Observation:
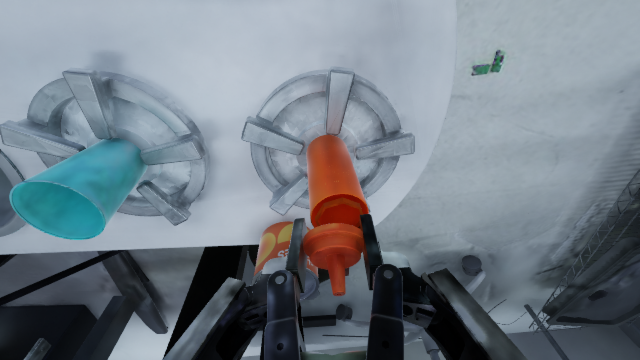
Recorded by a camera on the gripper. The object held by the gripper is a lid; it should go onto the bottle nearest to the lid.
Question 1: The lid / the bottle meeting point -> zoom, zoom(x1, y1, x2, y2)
zoom(280, 180, 430, 330)
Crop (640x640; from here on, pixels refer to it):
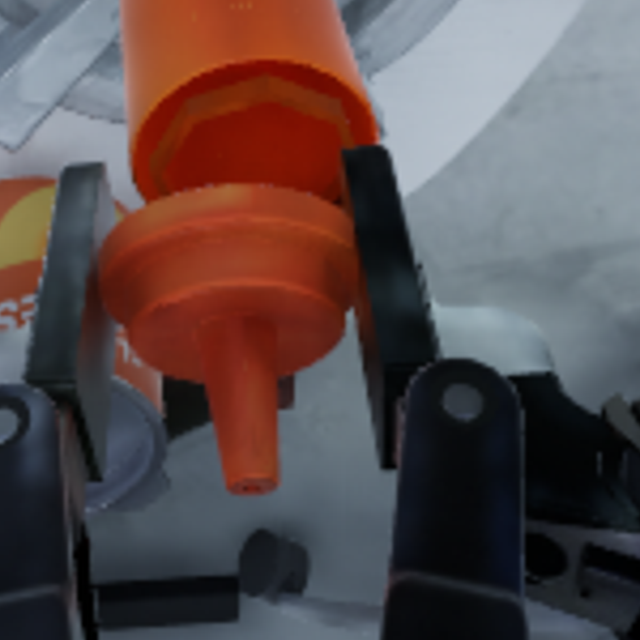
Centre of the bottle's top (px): (258, 175)
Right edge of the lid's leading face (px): (362, 243)
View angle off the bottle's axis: 44°
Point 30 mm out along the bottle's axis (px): (290, 357)
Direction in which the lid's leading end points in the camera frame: [-0.02, -0.74, 0.67]
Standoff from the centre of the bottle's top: 8.7 mm
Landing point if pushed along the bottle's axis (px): (223, 207)
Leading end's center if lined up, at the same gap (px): (266, 222)
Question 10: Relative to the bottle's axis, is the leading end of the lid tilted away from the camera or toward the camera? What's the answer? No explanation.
Toward
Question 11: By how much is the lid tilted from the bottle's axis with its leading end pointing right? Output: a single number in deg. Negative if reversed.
4
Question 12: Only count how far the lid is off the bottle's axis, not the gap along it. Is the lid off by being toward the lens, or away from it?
Away from the lens, 5.1 mm.
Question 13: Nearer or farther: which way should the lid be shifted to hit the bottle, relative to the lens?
Nearer
